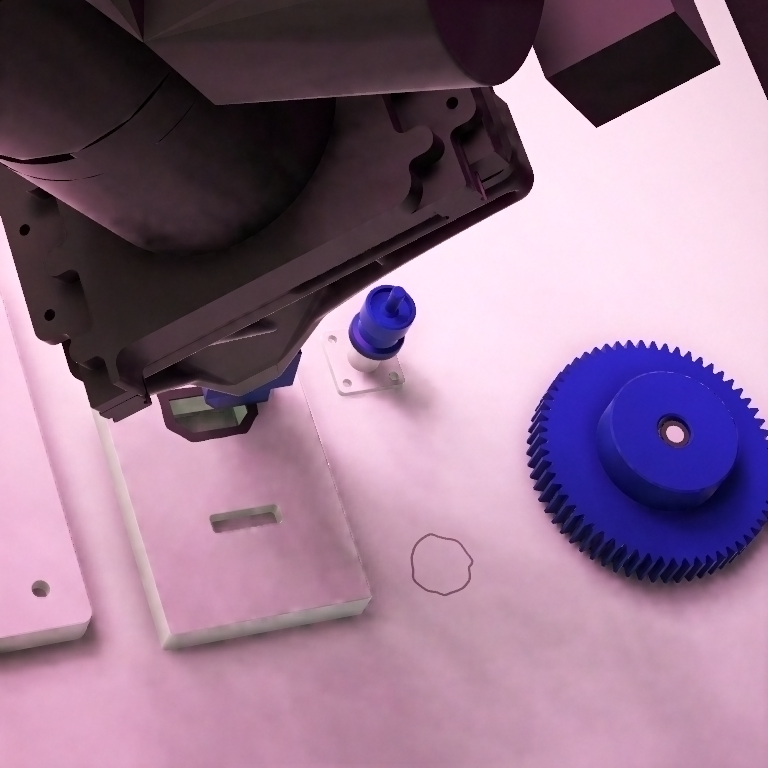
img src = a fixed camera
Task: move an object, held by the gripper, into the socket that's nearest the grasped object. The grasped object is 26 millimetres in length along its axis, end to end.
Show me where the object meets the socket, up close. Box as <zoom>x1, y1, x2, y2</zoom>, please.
<zoom>90, 300, 350, 560</zoom>
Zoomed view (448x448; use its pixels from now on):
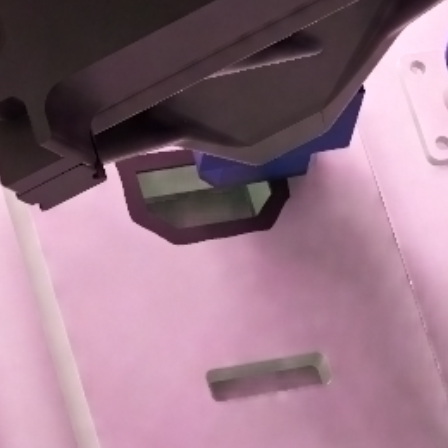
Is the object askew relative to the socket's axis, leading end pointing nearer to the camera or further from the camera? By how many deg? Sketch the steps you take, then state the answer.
Leading end at x=254, y=157
10 mm back along its center line: x=263, y=123
If it were straight, that would be at x=271, y=121
The difference has a component of 4.5 px nearer to the camera
At about 6.24 px/mm, that's 4.5 / 6.24 = 0.7 mm
Its tail end leans asin(0.7 / 10) = 4° that way, so its leading end points further from the camera
Final answer: Further, 4 degrees
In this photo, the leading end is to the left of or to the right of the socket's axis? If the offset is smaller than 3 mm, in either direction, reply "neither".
Right
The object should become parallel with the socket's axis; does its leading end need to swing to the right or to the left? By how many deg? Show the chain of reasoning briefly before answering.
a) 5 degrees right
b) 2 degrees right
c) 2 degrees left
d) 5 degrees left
Leading end at x=254, y=157
10 mm back along its center line: x=263, y=123
If it were straight, that would be at x=271, y=121
The difference has a component of 6.5 px to the left
At about 7.4 px/mm, that's 6.5 / 7.4 = 0.9 mm
Its tail end leans asin(0.9 / 10) = 5° that way, so its leading end points to the right
Final answer: d
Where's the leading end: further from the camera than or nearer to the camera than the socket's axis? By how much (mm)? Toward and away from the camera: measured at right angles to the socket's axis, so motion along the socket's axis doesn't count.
Further, 7.0 mm
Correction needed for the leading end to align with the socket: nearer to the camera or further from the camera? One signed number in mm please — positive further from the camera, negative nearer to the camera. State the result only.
-7.0
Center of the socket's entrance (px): x=207, y=192
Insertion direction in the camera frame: [-0.27, 0.48, 0.83]
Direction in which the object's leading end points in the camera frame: [-0.16, 0.46, 0.87]
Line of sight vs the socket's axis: 31 degrees
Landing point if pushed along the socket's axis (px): x=251, y=164
